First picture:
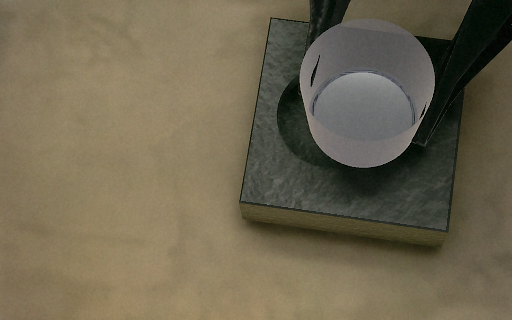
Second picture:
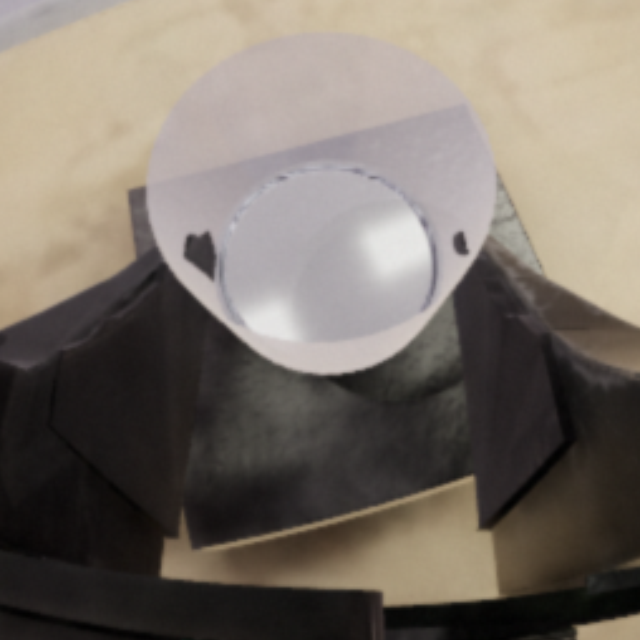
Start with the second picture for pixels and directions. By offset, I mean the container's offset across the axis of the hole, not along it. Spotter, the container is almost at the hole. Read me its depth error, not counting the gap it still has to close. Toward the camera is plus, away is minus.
-0.9 mm
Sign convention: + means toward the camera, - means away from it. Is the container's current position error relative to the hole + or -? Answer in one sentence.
The error is -.
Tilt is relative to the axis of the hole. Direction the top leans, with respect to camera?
Toward the camera.
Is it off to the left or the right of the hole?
left
